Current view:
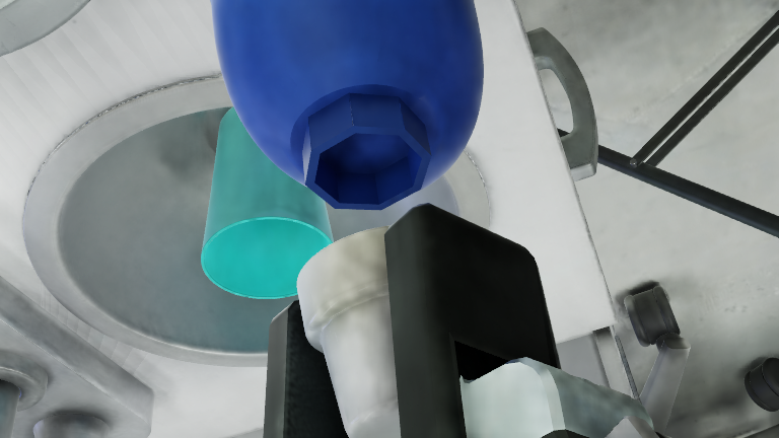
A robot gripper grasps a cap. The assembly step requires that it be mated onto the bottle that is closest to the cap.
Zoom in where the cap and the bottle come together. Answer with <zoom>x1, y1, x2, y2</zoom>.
<zoom>180, 0, 530, 350</zoom>
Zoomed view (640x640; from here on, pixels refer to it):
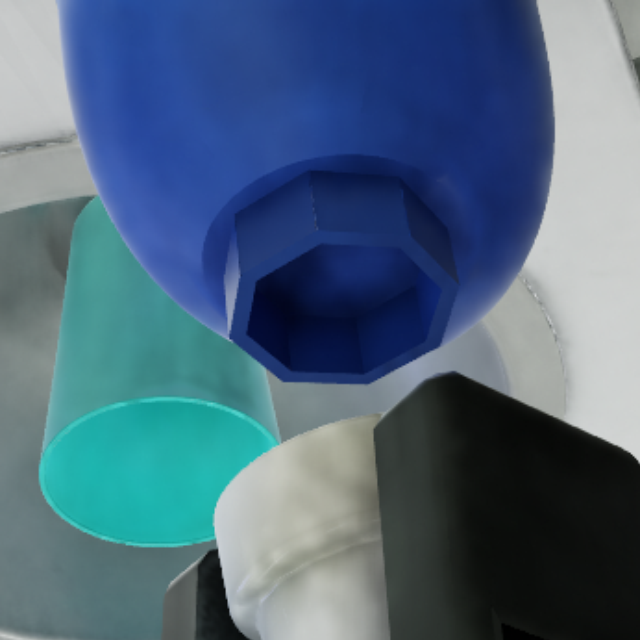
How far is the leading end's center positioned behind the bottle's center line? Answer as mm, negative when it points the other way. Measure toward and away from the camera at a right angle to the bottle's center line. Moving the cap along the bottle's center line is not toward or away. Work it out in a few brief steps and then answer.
Leading end at [367, 489], bottle at [343, 312]
Gap along the axis ≈ 15.4 mm
Pushed straight on, it lands at [348, 345]
Its miss has a component of 32.7 px away from the viewer
Scale that way ≈ 8.02 px/mm
Offset = 32.7 / 8.02 = 4.1 mm
Final answer: 4.1
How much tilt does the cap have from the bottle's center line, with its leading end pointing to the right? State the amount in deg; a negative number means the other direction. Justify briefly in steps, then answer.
Leading end at [367, 489]
10 mm back along its center line: [395, 604]
If it were straight, that would be at [381, 596]
The difference has a component of 12.8 px to the right
At about 13.26 px/mm, that's 12.8 / 13.26 = 1.0 mm
Its rear end leans asin(1.0 / 10) = 6° that way, so its leading end points to the left
Final answer: -6
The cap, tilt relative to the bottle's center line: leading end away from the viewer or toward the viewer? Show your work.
If it were straight, the cap would be seen about 54° from end-on
It's seen about 63° from end-on
Its rear end leans 63 - 54 = 9° away from the viewer, so its leading end points toward the viewer
Final answer: Toward
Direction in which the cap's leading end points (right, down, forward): [-0.22, -0.84, 0.50]
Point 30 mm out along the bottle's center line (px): [384, 620]
